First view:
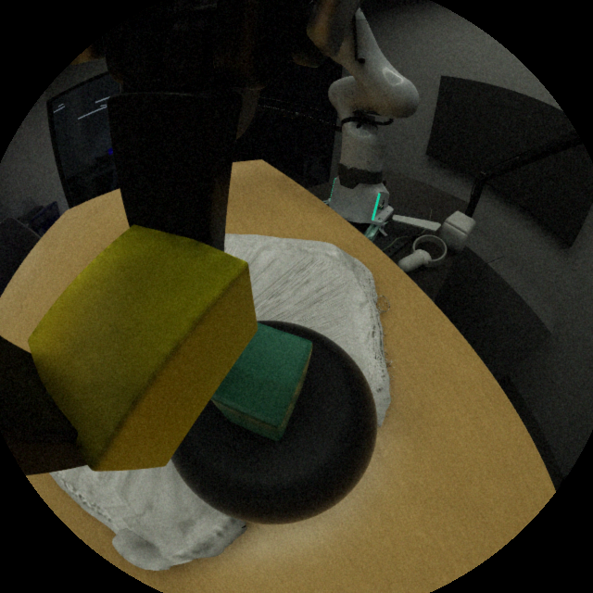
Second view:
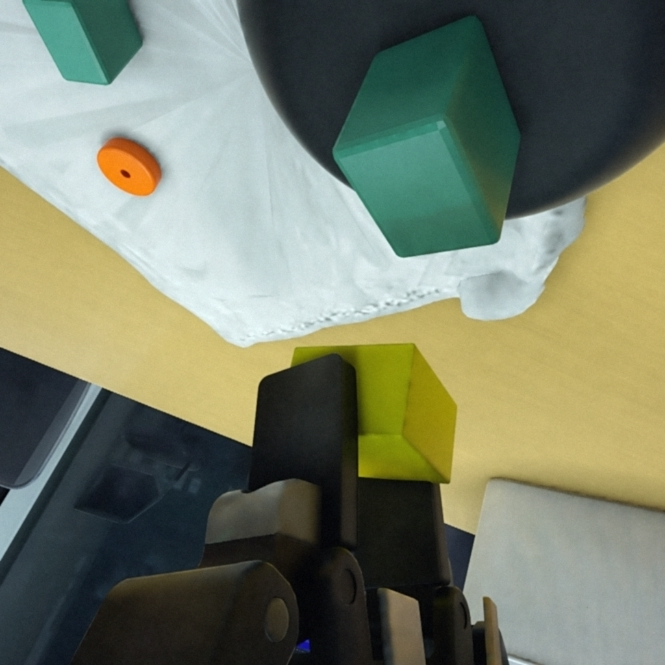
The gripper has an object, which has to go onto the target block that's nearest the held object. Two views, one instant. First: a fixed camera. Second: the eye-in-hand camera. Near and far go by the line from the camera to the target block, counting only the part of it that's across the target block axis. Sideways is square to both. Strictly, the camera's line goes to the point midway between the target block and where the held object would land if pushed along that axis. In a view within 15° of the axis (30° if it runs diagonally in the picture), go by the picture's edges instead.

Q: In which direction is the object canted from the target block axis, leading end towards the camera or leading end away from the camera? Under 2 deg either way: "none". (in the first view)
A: Away

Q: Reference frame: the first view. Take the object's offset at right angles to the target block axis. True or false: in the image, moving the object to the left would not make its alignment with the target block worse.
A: False

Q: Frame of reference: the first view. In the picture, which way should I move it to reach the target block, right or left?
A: right

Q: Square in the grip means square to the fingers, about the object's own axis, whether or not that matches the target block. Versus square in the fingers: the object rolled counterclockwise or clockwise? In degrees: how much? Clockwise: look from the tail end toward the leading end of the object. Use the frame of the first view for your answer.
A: Clockwise, 8 deg

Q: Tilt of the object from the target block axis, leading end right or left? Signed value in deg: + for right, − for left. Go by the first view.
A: 4

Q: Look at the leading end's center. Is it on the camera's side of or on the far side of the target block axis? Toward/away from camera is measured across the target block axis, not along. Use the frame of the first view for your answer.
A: Camera's side

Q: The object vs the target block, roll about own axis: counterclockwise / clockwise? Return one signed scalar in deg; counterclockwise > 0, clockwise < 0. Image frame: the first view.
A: -7

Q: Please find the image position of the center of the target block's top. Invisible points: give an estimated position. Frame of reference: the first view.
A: (261, 366)

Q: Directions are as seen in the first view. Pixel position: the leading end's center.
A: (161, 359)

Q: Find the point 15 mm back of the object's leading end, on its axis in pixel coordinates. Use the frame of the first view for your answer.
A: (124, 324)

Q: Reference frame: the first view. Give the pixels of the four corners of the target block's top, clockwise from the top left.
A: (250, 318), (313, 340), (278, 427), (204, 392)

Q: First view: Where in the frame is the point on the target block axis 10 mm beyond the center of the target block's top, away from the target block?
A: (259, 352)

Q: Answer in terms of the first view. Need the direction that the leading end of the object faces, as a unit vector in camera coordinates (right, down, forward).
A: [-0.07, 0.59, 0.81]

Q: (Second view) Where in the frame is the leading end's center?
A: (380, 377)

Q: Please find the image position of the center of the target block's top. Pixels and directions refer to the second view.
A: (416, 202)

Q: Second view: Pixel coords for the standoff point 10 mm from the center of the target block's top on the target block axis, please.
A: (406, 233)

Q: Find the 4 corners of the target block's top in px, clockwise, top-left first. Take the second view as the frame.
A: (328, 154), (443, 120), (500, 246), (396, 261)

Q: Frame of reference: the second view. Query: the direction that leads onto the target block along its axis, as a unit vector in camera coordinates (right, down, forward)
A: [0.30, -0.82, 0.49]

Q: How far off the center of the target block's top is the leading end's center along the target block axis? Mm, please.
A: 33.9 mm

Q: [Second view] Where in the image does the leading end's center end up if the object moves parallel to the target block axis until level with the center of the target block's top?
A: (412, 270)

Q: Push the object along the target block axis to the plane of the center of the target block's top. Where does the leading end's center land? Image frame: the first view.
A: (204, 406)

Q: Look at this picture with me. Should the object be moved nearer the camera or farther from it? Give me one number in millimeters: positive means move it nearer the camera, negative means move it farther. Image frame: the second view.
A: +25.2 mm
